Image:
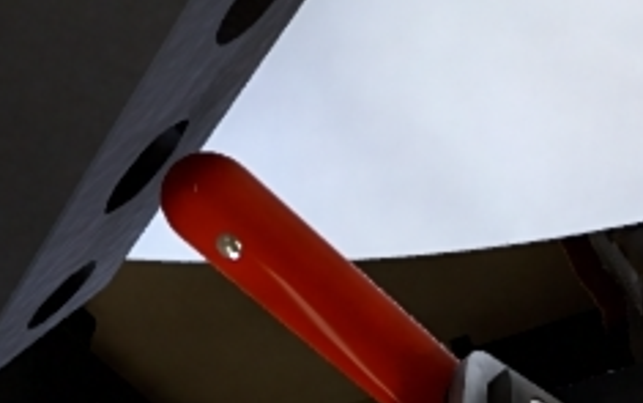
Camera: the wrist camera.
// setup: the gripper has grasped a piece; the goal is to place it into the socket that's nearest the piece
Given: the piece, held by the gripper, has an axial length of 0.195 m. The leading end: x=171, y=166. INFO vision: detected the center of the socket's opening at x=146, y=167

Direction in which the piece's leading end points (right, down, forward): [-0.75, -0.66, -0.09]
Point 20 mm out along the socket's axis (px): x=232, y=241
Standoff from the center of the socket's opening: 2.8 mm
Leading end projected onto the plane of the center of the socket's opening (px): x=159, y=156
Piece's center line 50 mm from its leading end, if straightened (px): x=378, y=347
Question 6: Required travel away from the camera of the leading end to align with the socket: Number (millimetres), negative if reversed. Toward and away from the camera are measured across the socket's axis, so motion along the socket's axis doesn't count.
-1.7
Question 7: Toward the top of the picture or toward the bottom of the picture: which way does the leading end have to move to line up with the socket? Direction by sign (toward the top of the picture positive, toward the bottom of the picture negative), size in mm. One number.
-2.9
